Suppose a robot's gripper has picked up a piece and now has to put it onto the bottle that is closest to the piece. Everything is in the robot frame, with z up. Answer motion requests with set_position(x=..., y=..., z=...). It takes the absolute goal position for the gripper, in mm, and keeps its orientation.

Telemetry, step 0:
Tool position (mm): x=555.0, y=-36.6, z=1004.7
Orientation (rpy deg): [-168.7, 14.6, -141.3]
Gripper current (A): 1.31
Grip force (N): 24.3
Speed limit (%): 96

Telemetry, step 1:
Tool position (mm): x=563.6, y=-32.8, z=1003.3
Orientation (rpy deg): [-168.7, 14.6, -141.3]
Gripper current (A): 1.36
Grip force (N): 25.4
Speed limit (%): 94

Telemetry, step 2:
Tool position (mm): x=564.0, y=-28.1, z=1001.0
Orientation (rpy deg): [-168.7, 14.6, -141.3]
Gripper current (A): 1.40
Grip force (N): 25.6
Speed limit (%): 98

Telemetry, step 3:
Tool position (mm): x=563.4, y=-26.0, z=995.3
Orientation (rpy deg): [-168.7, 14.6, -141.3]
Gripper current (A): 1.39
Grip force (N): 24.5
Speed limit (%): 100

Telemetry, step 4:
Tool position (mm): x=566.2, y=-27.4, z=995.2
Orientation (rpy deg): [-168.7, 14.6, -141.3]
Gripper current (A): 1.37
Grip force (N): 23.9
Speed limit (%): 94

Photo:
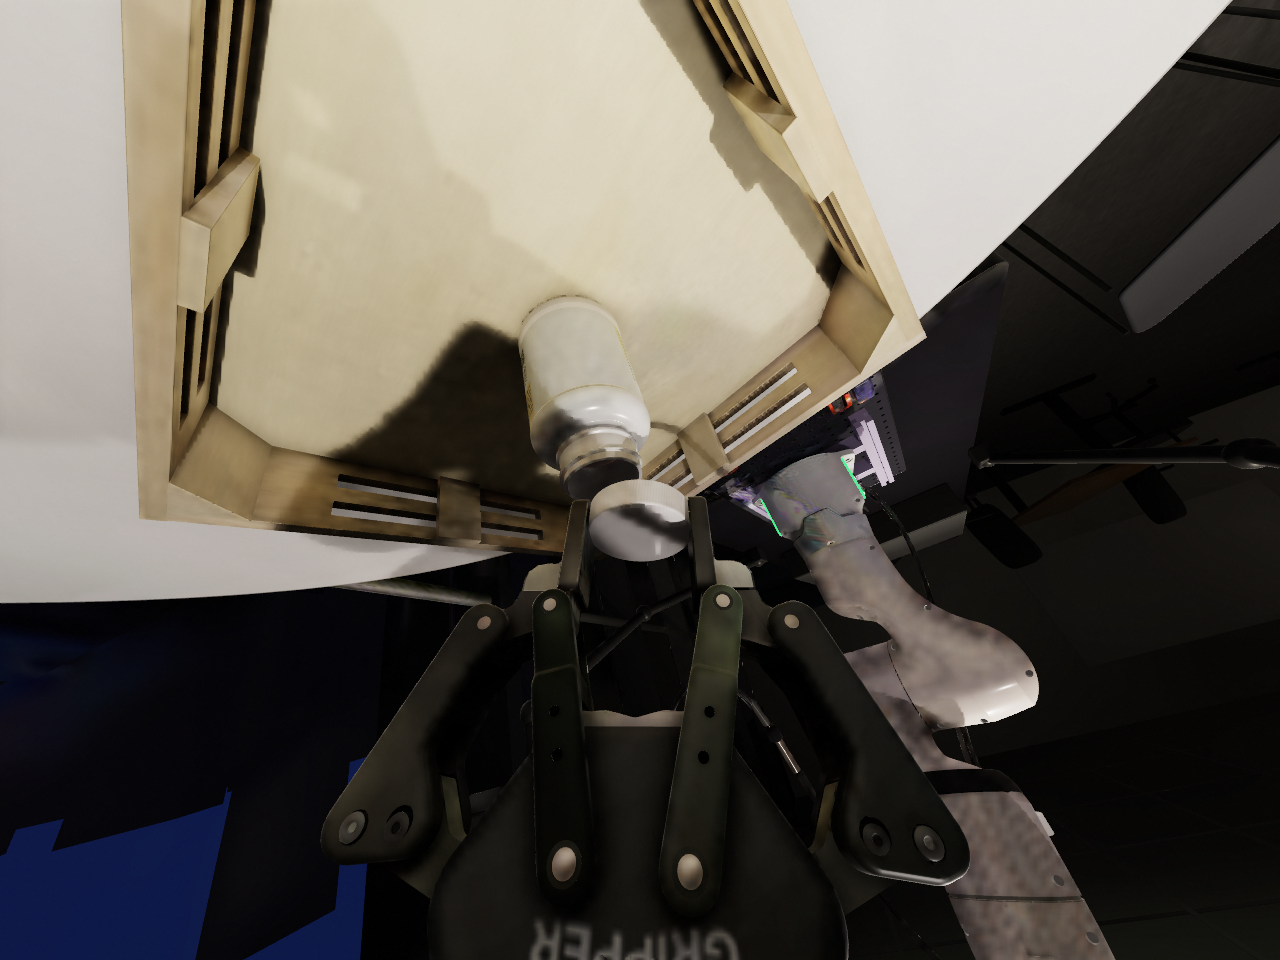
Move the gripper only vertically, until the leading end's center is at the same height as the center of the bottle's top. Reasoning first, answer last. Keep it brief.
Now at x=566.2, y=-27.4, z=995.2
Move by x=0.0, y=0.0, z=-20.6
x: 566.2 + 0.0 = 566.2
y: -27.4 + 0.0 = -27.4
z: 995.2 - 20.6 = 974.6
So: set_position(x=566.2, y=-27.4, z=974.6)
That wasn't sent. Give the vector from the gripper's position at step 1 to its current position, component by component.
x=2.6, y=5.4, z=-8.1
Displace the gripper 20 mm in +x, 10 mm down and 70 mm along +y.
set_position(x=586.2, y=42.6, z=985.2)
